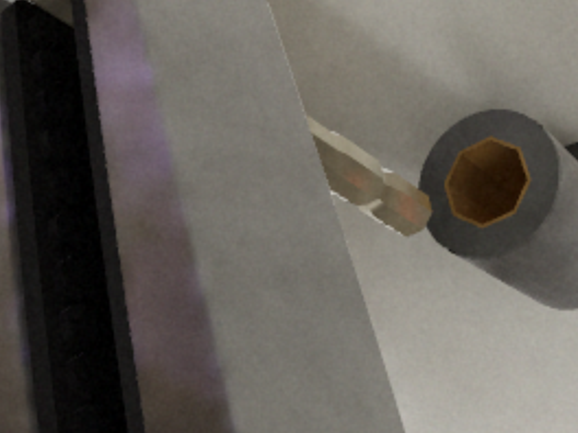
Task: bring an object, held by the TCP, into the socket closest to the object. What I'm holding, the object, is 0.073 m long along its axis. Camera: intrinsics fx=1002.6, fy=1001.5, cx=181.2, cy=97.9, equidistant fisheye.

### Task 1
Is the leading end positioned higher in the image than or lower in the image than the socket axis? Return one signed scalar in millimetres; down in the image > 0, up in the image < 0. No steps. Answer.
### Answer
6.9

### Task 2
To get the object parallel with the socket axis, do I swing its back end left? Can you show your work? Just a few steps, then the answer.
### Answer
Leading end at (410, 213)
10 mm back along its center line: (369, 186)
If it were straight, that would be at (373, 191)
The difference has a component of 3.7 px left
At about 7.5 px/mm, that's 3.7 / 7.5 = 0.5 mm
Its back end leans asin(0.5 / 10) = 3° that way, so its leading end points right
Final answer: no

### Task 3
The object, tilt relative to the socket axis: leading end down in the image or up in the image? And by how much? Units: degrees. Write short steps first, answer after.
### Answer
Leading end at (410, 213)
10 mm back along its center line: (369, 186)
If it were straight, that would be at (373, 191)
The difference has a component of 6.0 px up in the image
At about 7.7 px/mm, that's 6.0 / 7.7 = 0.8 mm
Its back end leans asin(0.8 / 10) = 5° that way, so its leading end points down in the image
Final answer: down, 5 deg
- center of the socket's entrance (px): (486, 181)
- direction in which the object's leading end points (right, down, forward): [0.67, 0.41, 0.62]
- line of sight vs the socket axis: 29 deg
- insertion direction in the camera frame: [0.63, 0.36, 0.69]
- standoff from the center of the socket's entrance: 13.1 mm
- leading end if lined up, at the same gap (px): (447, 151)
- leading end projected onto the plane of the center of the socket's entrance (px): (453, 238)
